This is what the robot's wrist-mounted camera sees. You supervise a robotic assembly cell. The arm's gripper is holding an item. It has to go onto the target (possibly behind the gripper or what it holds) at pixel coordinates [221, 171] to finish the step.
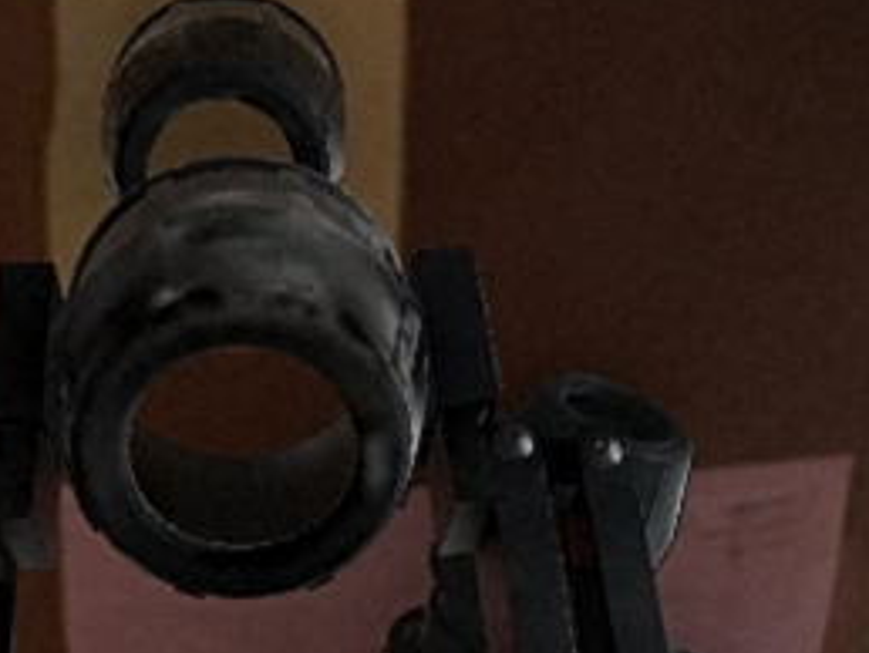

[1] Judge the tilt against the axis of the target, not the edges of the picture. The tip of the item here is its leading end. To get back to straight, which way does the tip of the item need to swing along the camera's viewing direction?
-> Toward the camera

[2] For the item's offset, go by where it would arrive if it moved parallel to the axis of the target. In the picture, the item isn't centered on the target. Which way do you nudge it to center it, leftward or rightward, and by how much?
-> Leftward, 3 mm

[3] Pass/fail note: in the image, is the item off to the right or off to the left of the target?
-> Off to the right

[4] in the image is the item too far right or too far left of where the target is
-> too far right

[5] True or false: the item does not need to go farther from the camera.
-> True

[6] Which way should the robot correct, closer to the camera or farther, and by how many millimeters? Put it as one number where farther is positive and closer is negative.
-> -12 mm
